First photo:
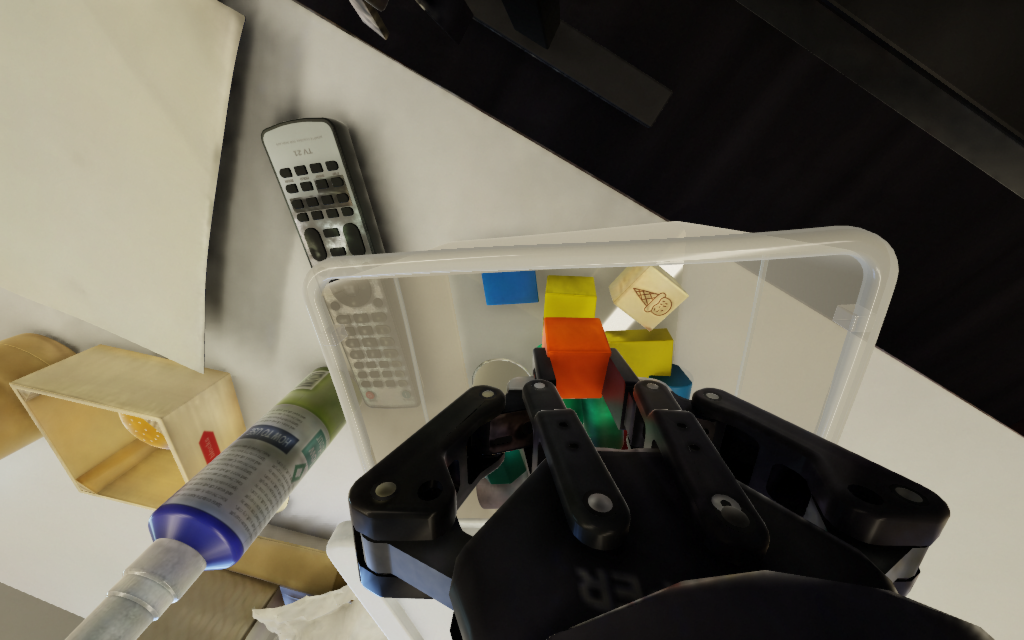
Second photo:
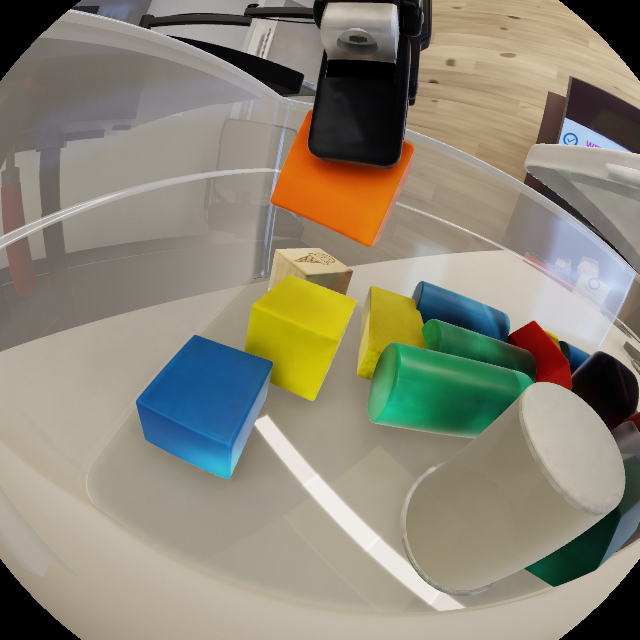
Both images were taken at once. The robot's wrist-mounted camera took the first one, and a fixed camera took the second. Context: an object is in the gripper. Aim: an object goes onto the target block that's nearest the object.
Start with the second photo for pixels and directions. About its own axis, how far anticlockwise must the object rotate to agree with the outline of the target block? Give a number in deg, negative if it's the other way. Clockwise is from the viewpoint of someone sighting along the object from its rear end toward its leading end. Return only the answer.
1.0
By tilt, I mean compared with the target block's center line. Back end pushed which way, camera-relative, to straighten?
Toward the camera.
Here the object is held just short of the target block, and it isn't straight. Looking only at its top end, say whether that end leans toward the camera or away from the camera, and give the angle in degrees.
Away from the camera, 7.5°
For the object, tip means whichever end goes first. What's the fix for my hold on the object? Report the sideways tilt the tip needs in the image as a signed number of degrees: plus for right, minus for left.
9.1°
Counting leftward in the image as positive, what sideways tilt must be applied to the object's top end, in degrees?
9.1°
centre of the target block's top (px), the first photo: (568, 317)
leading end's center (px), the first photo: (568, 340)
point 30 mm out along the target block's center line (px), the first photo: (569, 342)
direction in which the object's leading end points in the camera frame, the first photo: [-0.02, -0.56, 0.83]
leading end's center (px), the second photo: (329, 224)
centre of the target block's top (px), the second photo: (310, 300)
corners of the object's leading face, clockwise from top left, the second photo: (267, 202), (302, 208), (377, 243), (370, 248)
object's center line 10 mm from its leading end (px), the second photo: (343, 195)
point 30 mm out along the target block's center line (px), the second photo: (331, 217)
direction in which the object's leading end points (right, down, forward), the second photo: [-0.40, 0.83, 0.40]
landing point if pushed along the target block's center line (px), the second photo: (309, 300)
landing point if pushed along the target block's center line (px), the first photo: (568, 317)
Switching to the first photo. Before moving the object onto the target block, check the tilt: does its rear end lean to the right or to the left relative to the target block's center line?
right
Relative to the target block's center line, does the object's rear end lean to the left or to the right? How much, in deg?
8.6° right
